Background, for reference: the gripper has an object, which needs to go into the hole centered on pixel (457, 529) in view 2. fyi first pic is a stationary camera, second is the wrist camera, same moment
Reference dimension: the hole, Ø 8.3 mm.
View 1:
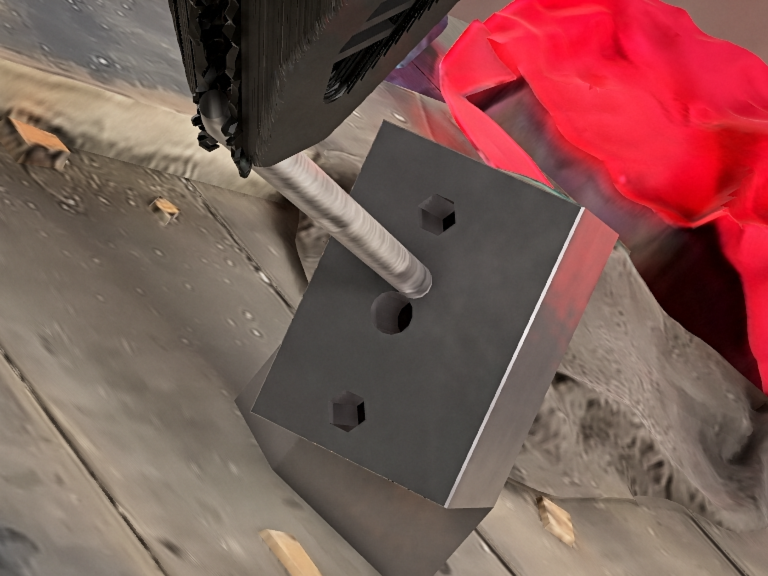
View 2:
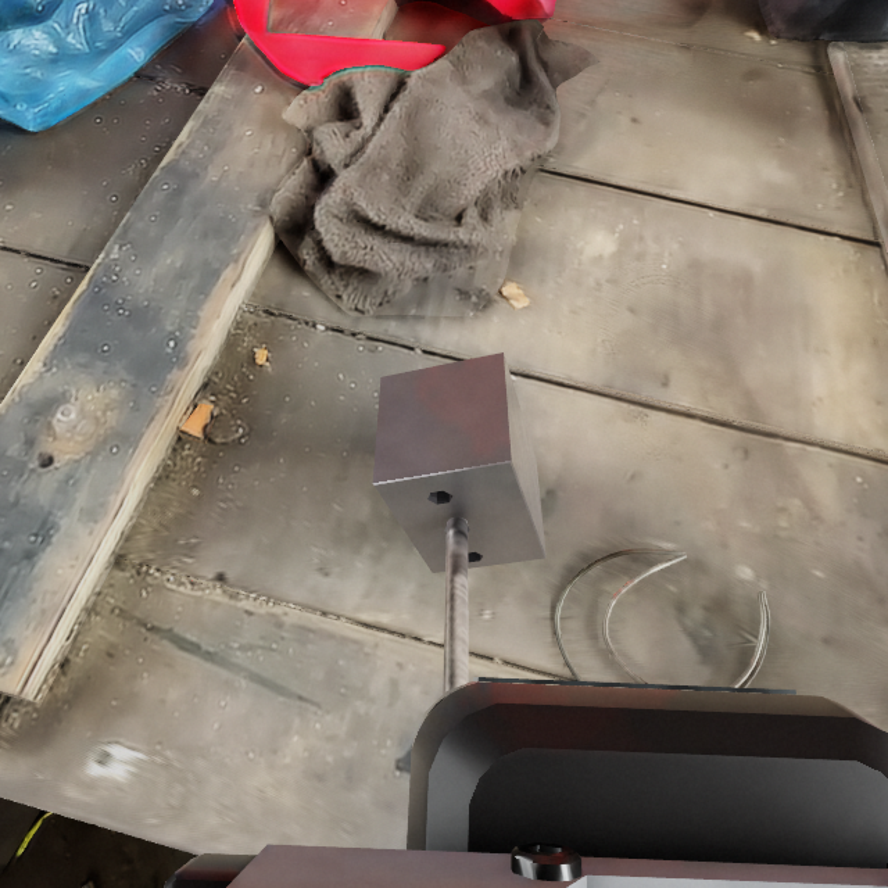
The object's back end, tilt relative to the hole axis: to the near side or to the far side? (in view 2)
near side

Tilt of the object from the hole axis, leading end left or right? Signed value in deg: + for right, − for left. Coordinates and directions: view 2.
1

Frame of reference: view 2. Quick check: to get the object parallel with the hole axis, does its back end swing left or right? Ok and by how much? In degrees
right, 1°

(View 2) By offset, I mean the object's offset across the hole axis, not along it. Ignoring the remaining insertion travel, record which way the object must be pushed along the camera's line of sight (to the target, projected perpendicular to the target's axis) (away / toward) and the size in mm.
Away, 7.6 mm
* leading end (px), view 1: [414, 280]
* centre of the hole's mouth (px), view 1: [391, 312]
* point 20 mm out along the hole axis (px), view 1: [363, 303]
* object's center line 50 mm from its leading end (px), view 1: [354, 227]
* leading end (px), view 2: [457, 523]
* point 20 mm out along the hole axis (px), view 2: [457, 584]
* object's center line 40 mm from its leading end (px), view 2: [456, 639]
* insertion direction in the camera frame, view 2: [0.00, -0.80, 0.61]
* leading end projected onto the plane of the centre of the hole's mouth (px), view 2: [457, 517]
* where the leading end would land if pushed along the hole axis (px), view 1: [416, 281]
